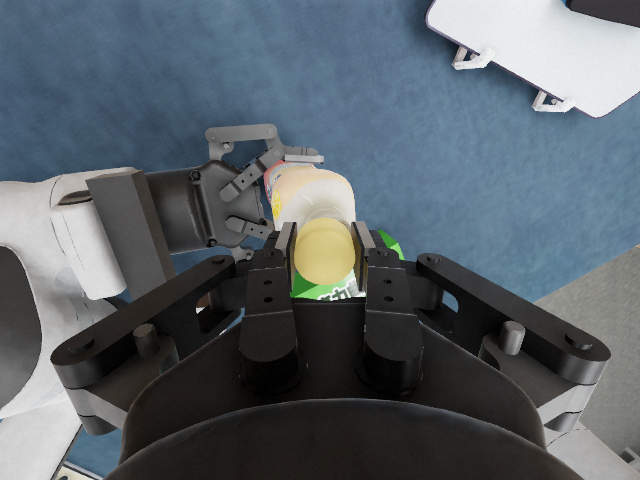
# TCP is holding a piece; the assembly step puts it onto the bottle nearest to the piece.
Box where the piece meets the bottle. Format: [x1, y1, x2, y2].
[250, 170, 380, 300]
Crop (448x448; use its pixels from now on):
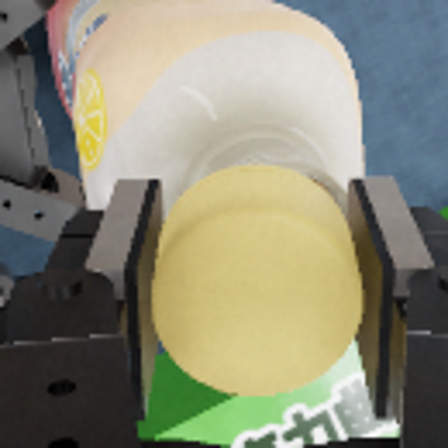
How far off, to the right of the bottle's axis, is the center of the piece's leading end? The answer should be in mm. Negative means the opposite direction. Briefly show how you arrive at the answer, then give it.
Leading end at (255, 255), bottle at (287, 240)
Gap along the axis ≈ 8.5 mm
Pushed straight on, it lands at (243, 236)
Its miss has a component of 44.0 px left
Scale that way ≈ 5.82 px/mm
Offset = 44.0 / 5.82 = 7.6 mm
Answer: -7.6
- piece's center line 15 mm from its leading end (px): (256, 297)
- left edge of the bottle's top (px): (211, 246)
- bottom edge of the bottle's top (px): (285, 310)
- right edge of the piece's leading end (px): (352, 255)
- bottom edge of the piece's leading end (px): (254, 340)
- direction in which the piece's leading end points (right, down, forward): [0.00, -0.40, 0.92]
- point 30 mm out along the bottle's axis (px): (343, 316)
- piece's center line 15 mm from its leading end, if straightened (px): (279, 293)
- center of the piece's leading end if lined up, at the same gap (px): (301, 259)
